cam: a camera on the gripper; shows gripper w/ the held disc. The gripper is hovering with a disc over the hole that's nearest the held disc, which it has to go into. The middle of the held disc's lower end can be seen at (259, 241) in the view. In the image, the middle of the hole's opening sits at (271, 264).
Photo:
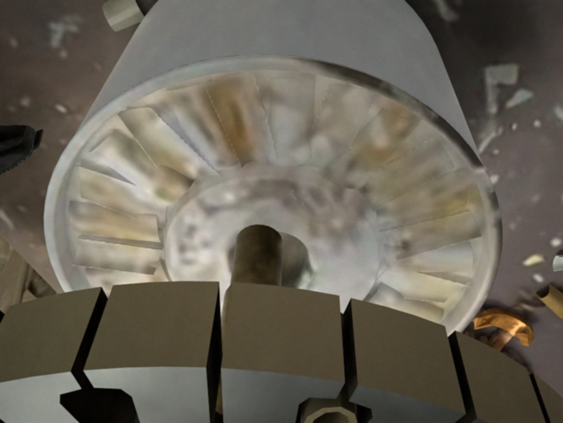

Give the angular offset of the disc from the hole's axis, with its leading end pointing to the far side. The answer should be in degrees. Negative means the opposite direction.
0
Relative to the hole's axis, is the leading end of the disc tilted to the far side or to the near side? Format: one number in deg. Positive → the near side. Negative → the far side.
0
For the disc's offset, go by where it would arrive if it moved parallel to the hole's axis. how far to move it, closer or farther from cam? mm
farther, 11.4 mm
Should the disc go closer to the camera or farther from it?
Farther
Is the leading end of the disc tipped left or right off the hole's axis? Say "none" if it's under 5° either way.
none
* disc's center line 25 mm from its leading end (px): (253, 308)
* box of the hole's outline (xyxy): [229, 231, 313, 293]
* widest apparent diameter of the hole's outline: 84 px
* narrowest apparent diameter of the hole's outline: 61 px
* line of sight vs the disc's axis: 41°
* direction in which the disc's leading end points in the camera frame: [0.03, -0.62, 0.78]
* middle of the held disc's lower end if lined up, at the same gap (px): (270, 271)
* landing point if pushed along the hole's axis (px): (260, 234)
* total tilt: 1°
